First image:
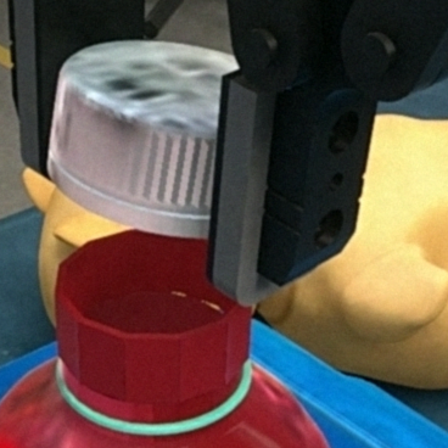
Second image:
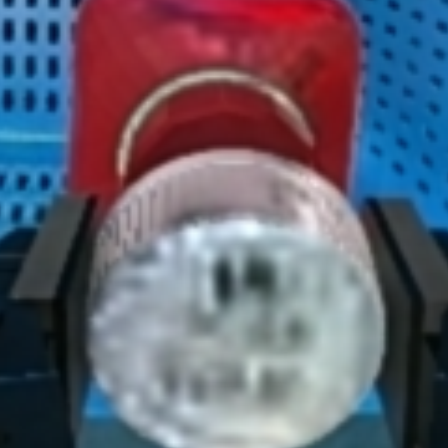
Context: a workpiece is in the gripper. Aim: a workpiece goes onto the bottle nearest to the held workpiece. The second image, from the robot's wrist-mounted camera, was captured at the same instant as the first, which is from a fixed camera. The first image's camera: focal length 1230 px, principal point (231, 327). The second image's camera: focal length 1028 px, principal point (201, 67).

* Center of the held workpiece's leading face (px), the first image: (170, 179)
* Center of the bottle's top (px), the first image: (154, 280)
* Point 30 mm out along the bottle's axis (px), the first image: (154, 121)
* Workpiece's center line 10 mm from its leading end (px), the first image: (179, 122)
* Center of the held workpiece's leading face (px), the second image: (231, 274)
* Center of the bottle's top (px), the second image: (224, 205)
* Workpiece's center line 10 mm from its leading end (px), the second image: (233, 316)
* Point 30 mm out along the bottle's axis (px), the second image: (238, 287)
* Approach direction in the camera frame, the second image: [-0.04, -0.23, 0.97]
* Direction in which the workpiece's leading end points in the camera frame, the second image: [0.00, -0.38, 0.93]
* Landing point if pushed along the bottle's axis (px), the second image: (223, 225)
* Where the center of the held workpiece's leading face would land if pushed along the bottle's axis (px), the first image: (169, 272)

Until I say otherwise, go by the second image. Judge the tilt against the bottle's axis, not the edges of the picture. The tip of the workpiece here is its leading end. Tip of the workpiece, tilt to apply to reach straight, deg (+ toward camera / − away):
-9°

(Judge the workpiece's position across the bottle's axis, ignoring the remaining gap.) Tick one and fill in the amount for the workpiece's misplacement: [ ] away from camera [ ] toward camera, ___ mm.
Away from camera, 3.4 mm

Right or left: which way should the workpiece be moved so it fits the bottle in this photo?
right

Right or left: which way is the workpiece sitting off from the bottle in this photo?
left
